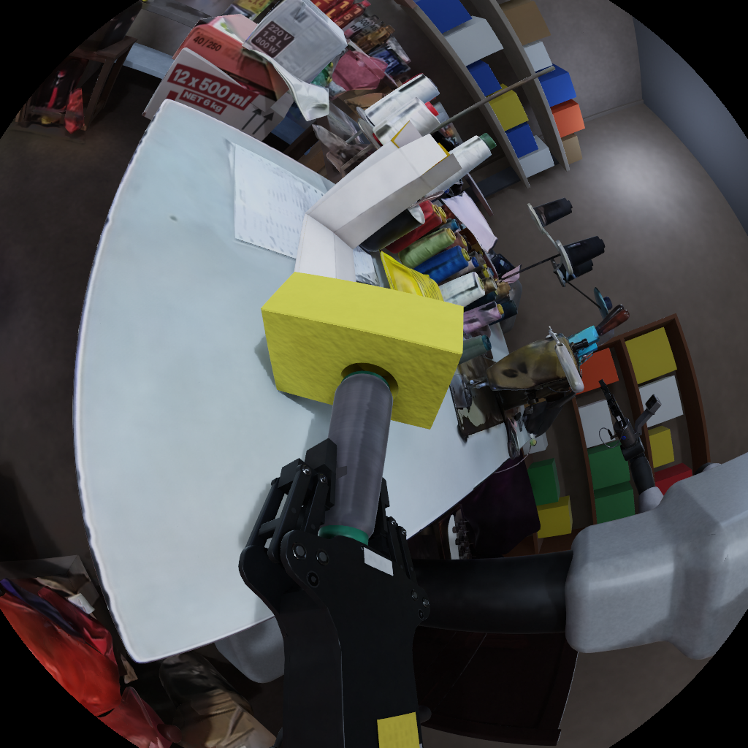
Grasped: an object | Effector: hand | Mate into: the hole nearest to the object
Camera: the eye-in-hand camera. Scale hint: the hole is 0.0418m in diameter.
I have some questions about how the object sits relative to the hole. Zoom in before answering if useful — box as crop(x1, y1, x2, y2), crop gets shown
crop(200, 300, 500, 600)
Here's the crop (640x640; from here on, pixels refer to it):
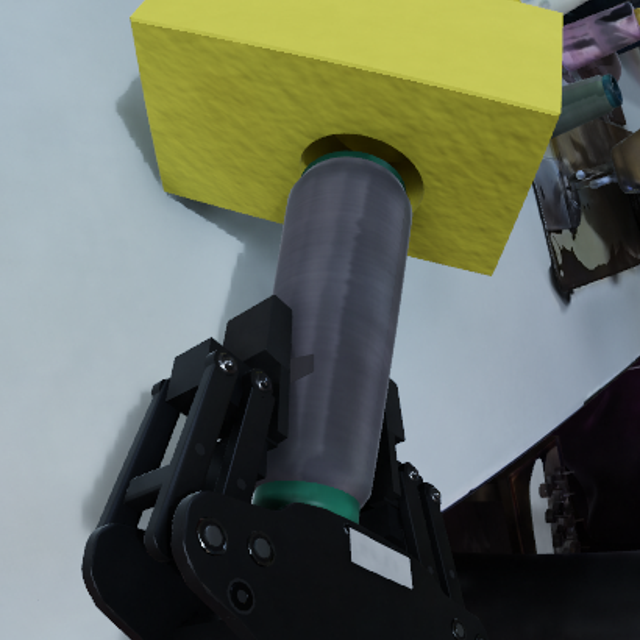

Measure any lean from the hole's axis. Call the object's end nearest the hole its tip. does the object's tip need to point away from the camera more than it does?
no

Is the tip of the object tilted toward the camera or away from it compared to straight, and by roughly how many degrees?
Away from the camera, 10°
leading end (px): (352, 193)
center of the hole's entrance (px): (360, 181)
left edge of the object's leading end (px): (299, 180)
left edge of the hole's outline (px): (299, 160)
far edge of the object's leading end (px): (340, 230)
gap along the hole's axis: 6.1 mm
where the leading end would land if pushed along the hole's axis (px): (357, 179)
